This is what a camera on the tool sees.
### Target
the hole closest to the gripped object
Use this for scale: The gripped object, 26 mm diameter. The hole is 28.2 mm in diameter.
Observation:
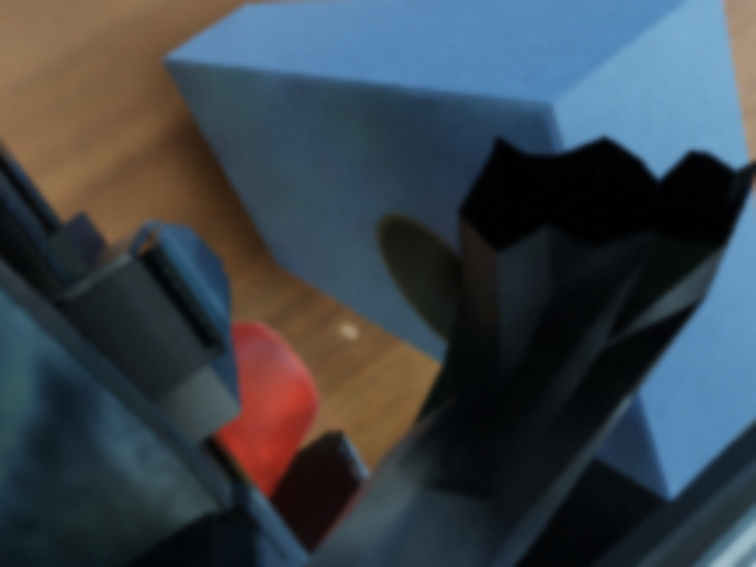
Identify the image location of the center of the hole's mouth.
[440, 293]

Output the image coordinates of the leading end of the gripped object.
[293, 356]

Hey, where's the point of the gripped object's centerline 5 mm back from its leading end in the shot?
[266, 378]

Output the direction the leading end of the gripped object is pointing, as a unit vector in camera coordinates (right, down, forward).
[0.77, -0.59, 0.24]

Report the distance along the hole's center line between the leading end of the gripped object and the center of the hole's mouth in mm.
26.2 mm

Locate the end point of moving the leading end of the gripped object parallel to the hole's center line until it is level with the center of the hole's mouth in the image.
[427, 252]

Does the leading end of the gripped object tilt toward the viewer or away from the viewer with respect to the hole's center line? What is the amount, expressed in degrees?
away, 1 degree

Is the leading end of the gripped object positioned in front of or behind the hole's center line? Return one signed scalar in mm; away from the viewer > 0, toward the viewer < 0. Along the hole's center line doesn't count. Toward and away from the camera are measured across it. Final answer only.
-6.6

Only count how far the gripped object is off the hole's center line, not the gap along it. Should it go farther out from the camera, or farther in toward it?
Farther out from the camera, 6.6 mm.
